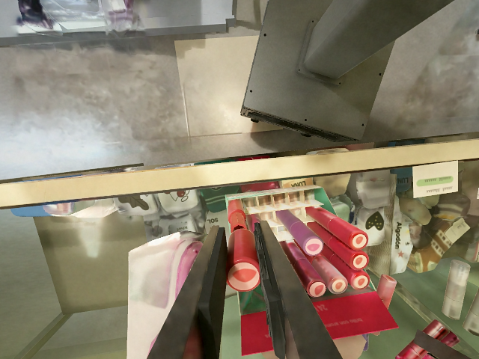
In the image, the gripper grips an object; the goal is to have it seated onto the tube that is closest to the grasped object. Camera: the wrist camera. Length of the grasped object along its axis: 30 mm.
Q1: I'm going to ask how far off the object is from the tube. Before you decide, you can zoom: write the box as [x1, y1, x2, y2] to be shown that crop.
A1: [190, 170, 310, 290]
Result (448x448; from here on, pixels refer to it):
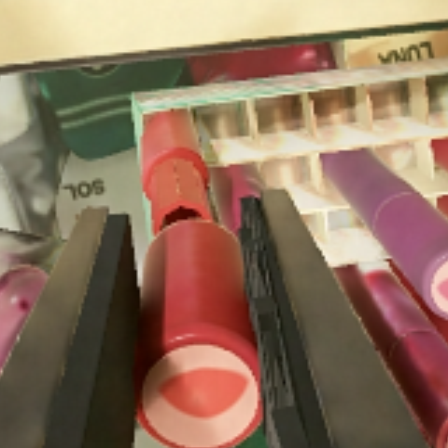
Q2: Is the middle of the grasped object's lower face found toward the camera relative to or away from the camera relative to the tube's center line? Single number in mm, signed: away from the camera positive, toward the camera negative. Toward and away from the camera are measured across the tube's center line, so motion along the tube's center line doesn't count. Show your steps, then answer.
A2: Leading end at (195, 266), tube at (183, 228)
Gap along the axis ≈ 26.4 mm
Pushed straight on, it lands at (183, 201)
Its miss has a component of 26.8 px toward the camera
Scale that way ≈ 4.55 px/mm
Offset = 26.8 / 4.55 = 5.9 mm
So: -5.9
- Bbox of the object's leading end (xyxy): [143, 218, 246, 312]
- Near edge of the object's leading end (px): (187, 218)
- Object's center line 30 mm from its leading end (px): (200, 396)
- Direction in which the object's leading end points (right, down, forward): [0.00, -0.16, 0.99]
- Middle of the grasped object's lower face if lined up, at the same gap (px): (195, 299)
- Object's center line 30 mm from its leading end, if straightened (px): (217, 393)
